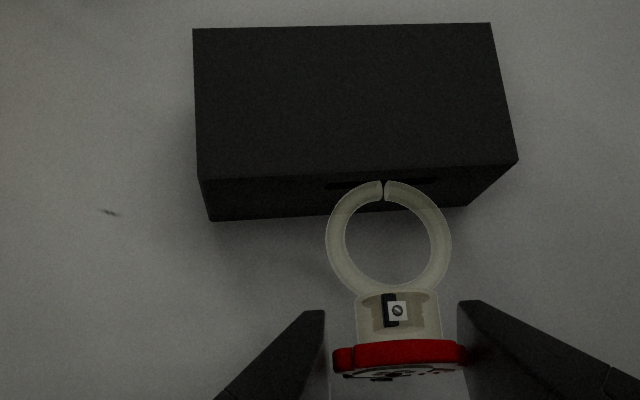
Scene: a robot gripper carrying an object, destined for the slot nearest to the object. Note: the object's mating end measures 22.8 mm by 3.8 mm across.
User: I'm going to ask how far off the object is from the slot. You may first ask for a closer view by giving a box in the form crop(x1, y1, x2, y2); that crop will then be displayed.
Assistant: crop(140, 20, 520, 400)
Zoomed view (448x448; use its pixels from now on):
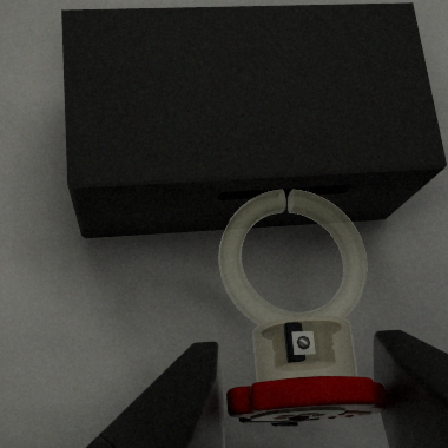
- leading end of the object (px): (285, 191)
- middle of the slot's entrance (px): (285, 192)
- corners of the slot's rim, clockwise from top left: (220, 192), (354, 184), (347, 193), (217, 200)
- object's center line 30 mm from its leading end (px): (307, 385)
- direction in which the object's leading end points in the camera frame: [-0.07, -0.93, 0.36]
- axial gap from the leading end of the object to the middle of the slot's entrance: 3 mm
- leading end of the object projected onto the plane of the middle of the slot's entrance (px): (283, 173)
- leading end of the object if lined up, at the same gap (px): (287, 209)
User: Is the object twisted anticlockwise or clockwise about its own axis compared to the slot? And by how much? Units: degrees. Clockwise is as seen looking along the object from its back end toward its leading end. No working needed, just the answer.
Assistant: clockwise, 3 degrees
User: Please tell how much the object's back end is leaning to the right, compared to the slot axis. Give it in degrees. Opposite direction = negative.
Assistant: -1
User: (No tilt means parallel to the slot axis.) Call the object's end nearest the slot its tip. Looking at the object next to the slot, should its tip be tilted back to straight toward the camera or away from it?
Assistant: Its tip should be tilted back toward the camera.
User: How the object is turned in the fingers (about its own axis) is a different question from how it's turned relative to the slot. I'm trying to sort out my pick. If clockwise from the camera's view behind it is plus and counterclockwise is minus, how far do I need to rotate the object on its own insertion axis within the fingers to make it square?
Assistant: -12°
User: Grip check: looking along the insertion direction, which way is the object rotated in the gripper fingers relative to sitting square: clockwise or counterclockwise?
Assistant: Clockwise
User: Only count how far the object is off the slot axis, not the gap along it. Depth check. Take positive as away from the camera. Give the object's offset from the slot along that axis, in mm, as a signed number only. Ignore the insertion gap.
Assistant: -10
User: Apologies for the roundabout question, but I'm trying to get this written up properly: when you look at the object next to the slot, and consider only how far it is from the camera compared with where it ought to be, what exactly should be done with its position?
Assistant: Move it farther from the camera
